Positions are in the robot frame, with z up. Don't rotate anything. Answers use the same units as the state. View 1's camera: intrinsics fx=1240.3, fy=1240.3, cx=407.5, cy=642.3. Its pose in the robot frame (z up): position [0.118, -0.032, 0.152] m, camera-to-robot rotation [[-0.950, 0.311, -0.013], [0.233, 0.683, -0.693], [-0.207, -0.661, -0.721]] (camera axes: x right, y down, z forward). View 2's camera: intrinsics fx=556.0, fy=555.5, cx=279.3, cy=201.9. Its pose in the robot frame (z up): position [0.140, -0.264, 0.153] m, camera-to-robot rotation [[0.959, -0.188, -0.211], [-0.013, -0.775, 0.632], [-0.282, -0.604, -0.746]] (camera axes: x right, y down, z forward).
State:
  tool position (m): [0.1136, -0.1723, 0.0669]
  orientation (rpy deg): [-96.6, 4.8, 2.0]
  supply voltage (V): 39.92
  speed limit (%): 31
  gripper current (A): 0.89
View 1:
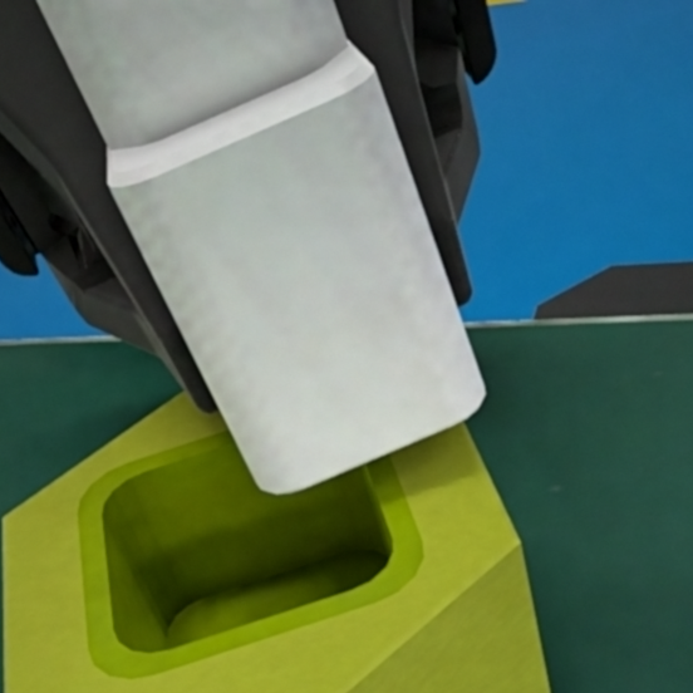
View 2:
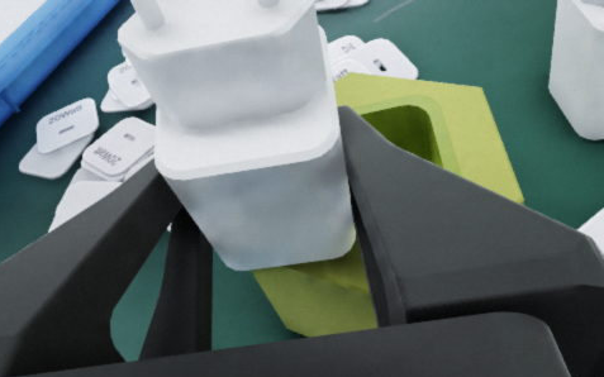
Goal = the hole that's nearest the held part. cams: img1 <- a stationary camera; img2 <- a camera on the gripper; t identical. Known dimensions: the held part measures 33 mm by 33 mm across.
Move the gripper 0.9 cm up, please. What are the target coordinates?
[0.1136, -0.1723, 0.0759]
